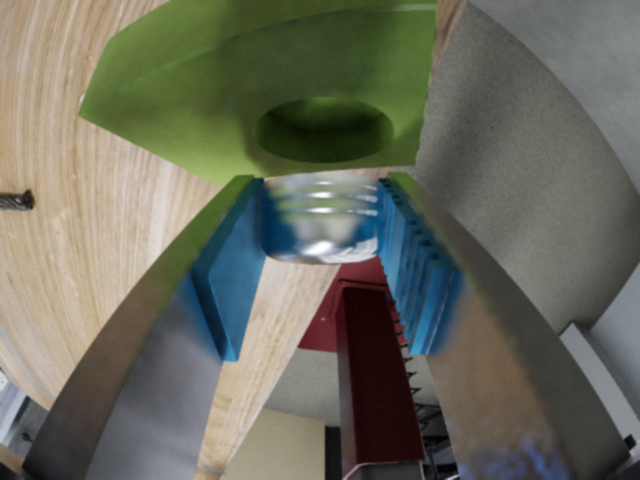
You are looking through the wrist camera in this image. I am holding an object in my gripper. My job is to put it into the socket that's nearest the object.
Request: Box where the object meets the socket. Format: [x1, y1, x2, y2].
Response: [190, 40, 450, 300]
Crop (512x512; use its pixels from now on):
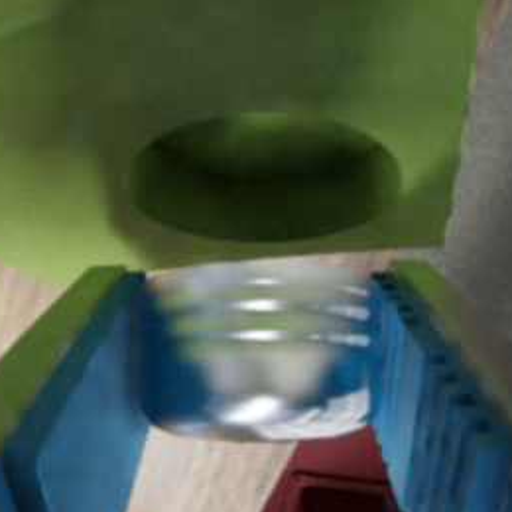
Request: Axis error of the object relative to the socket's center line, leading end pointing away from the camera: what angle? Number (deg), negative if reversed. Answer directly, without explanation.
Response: -6
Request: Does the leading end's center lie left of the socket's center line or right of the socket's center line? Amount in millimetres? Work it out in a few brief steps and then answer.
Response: Leading end at [260, 289], socket at [263, 191]
Gap along the axis ≈ 12.7 mm
Pushed straight in, it lands at [259, 208]
Its miss has a component of 4.5 px left
Scale that way ≈ 7.02 px/mm
Offset = 4.5 / 7.02 = 0.6 mm
Answer: 0.6 mm left
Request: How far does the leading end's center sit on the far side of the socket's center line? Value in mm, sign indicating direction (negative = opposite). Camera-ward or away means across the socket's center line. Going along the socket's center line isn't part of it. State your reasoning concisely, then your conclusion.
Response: Leading end at [260, 289], socket at [263, 191]
Gap along the axis ≈ 12.7 mm
Pushed straight in, it lands at [259, 208]
Its miss has a component of 17.4 px farther from the camera
Scale that way ≈ 3.08 px/mm
Offset = 17.4 / 3.08 = 5.6 mm
Answer: +5.6
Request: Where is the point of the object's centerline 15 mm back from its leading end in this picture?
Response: [260, 396]
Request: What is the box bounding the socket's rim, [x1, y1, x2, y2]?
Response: [124, 112, 402, 242]
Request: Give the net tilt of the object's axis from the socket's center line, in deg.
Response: 6
